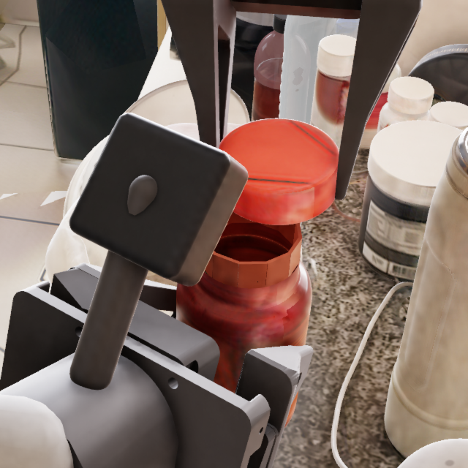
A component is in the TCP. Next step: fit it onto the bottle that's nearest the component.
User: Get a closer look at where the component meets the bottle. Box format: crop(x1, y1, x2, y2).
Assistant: crop(180, 60, 430, 310)
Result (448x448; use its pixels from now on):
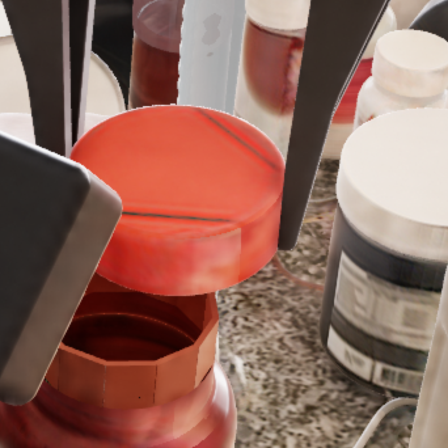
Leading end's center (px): (174, 226)
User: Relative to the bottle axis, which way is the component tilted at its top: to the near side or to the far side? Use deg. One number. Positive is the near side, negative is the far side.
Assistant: 1
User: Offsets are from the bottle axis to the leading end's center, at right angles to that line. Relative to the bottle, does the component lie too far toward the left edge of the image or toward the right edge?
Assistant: It lies too far toward the right edge.
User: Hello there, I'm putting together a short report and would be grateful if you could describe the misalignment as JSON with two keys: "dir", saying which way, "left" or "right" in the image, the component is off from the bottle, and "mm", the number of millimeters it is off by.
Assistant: {"dir": "right", "mm": 9.6}
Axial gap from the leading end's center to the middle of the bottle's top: 13.4 mm
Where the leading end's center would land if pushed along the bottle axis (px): (170, 274)
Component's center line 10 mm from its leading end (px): (175, 190)
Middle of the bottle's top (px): (124, 302)
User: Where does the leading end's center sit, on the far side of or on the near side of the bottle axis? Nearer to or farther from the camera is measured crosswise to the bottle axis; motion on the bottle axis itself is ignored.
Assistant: Far side
